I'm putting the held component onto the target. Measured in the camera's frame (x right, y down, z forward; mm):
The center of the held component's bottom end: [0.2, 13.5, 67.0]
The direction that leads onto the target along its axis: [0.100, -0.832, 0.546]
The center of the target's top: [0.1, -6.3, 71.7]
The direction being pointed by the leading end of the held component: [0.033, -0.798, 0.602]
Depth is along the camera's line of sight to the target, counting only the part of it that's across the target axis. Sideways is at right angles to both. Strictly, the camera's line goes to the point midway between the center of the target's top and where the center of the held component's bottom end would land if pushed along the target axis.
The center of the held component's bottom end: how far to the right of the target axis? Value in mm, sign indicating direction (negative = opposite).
+2.5
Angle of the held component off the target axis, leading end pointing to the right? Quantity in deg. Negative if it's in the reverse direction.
-4
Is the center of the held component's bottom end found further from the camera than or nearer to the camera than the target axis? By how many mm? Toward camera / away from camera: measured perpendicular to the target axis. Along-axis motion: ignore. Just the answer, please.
6.8 mm further
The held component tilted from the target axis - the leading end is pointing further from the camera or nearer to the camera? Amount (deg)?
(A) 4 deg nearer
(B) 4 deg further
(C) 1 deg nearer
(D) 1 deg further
B
